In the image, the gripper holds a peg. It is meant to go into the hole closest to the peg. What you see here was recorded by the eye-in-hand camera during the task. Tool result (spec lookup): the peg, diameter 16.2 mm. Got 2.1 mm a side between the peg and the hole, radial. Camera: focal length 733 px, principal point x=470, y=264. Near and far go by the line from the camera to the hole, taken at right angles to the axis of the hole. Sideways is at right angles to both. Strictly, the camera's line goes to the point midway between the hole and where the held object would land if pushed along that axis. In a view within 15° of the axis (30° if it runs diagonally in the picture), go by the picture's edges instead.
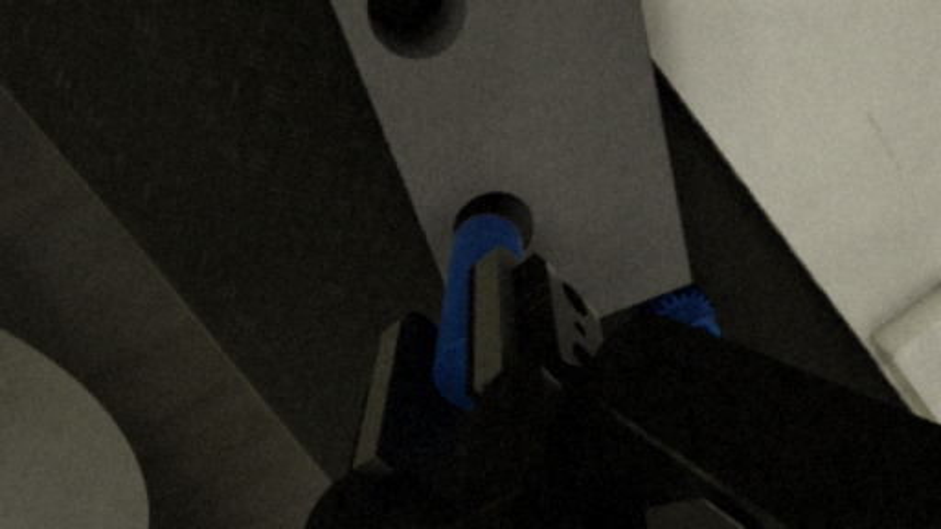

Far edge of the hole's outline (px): x=508, y=262
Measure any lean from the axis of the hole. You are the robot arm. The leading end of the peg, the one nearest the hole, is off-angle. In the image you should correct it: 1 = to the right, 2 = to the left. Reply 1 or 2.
2
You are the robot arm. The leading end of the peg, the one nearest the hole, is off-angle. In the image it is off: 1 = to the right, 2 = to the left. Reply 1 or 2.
1
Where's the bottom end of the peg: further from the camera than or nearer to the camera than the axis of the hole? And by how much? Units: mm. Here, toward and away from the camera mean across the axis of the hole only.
3.0 mm nearer
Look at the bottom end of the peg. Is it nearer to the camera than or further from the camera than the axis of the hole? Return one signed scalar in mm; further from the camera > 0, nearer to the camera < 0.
-3.0
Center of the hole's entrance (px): x=493, y=230
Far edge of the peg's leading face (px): x=500, y=272
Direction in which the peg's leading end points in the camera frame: [0.05, -0.48, 0.87]
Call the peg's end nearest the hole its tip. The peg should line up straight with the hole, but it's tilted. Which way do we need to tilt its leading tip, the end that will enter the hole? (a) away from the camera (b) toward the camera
b
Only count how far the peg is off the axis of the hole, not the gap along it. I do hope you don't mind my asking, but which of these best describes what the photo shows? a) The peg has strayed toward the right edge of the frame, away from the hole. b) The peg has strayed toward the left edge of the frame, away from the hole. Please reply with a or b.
b
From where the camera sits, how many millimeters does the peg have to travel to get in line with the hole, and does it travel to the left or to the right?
2.6 mm, to the right
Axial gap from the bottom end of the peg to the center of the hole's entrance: 10.3 mm
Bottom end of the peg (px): x=487, y=244
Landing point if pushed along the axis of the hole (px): x=479, y=225
